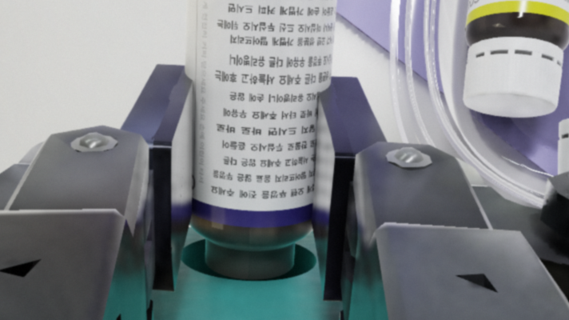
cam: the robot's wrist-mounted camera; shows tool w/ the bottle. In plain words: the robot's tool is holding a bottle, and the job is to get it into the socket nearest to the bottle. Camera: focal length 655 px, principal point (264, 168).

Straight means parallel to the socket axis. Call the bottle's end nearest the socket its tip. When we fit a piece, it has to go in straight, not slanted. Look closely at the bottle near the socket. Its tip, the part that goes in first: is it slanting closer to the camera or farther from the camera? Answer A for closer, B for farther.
B

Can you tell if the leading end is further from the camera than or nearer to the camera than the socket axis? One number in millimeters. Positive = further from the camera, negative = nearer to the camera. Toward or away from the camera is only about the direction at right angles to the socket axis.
-5

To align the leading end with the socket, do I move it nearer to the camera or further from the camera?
further
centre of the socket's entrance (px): (248, 255)
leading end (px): (249, 260)
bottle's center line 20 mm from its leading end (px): (254, 152)
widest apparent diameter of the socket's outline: 136 px
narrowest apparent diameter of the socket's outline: 45 px
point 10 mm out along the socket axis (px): (250, 204)
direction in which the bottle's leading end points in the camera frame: [-0.05, 0.96, 0.27]
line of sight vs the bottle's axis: 66.1°

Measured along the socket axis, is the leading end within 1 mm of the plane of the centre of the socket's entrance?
yes
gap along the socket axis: 1 mm
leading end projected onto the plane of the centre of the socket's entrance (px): (249, 264)
